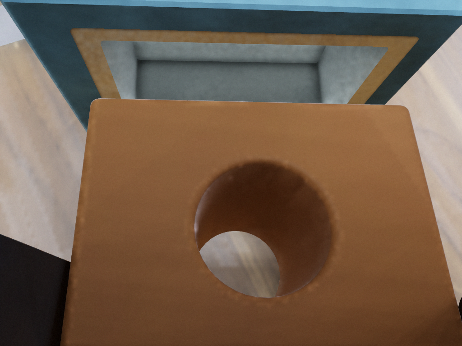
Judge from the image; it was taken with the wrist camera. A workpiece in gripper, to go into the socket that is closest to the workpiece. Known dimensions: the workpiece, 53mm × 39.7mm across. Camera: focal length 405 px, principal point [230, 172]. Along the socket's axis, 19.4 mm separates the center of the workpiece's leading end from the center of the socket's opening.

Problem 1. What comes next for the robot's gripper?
Tilt the workpiece's back end 7° further from the camera, pivoting on its leading end. Shift the workpiece 1.19 cm further from the camera. Then push it straight in.

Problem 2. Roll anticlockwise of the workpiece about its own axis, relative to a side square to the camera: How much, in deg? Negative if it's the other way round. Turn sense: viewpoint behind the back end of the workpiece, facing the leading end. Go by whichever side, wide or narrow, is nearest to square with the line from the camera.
-8

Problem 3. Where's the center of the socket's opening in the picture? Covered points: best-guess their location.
[238, 97]

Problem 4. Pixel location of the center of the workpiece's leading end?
[242, 153]

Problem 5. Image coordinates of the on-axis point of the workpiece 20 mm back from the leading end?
[246, 248]

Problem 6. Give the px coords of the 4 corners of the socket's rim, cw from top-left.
[99, 40], [390, 47], [324, 132], [133, 132]

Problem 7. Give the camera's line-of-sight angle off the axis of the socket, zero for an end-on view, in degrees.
62

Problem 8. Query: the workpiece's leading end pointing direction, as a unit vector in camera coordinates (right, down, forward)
[-0.03, -0.91, 0.41]

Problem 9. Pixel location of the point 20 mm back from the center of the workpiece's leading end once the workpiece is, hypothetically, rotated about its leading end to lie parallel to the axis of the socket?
[245, 250]

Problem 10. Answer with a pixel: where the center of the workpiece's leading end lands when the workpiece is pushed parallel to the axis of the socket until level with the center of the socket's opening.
[238, 72]

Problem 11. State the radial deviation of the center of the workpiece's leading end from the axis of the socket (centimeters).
1.19
